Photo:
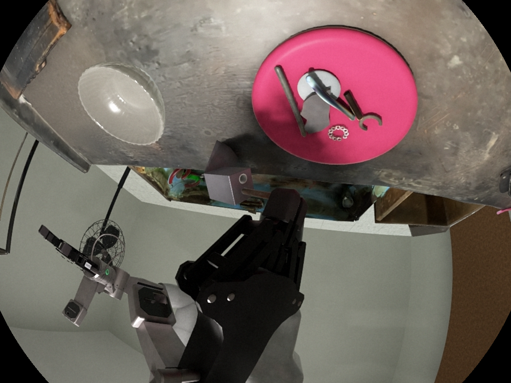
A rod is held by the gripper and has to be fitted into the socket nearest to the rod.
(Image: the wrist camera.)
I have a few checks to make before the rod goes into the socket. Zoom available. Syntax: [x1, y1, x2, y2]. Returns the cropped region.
[200, 140, 300, 240]
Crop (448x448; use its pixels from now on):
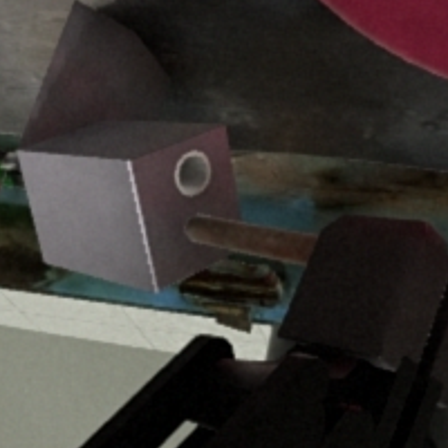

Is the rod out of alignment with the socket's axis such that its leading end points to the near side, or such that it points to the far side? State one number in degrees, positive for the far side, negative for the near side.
0

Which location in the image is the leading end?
(189, 226)

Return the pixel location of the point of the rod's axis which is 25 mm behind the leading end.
(293, 245)

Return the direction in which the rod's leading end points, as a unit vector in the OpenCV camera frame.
[-0.70, -0.12, 0.70]

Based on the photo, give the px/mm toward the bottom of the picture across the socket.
5.6

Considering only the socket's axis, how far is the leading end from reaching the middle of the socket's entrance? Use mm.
1.8 mm

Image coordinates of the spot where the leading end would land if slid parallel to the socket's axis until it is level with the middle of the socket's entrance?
(182, 225)

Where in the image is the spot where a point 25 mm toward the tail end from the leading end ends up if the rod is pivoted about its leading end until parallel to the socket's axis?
(294, 244)

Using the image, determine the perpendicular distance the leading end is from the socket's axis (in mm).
9.5 mm
